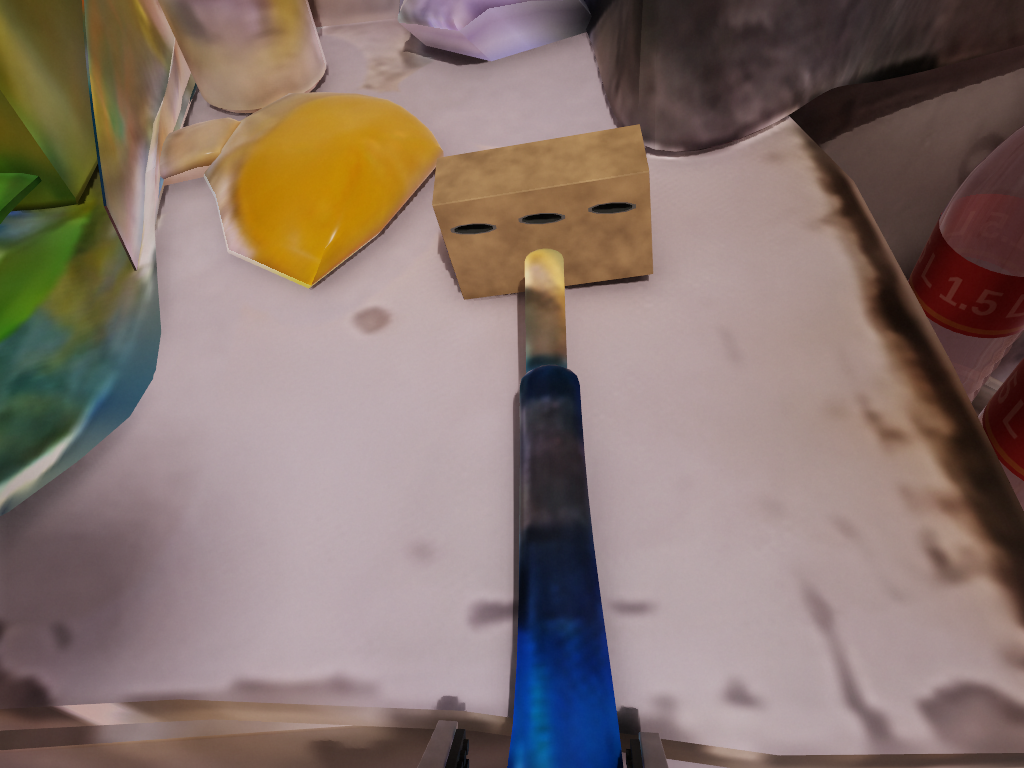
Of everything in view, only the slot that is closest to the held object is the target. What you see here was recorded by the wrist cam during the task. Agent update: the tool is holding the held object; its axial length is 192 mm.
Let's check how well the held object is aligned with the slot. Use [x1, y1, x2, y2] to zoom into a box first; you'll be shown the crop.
[450, 150, 640, 340]
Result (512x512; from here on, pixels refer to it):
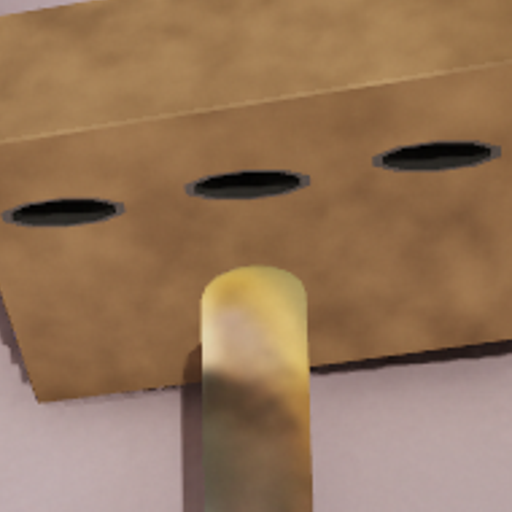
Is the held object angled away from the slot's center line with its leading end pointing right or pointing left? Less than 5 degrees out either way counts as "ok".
ok
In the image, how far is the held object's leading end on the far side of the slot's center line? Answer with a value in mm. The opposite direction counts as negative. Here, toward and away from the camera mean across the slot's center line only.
+0.9
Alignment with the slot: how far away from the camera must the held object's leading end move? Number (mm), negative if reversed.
-0.9
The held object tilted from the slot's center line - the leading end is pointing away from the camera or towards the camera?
Towards
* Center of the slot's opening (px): [247, 185]
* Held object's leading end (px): [252, 266]
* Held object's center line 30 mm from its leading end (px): [258, 464]
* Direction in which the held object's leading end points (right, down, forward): [0.00, -0.87, 0.49]
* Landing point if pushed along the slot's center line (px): [249, 190]
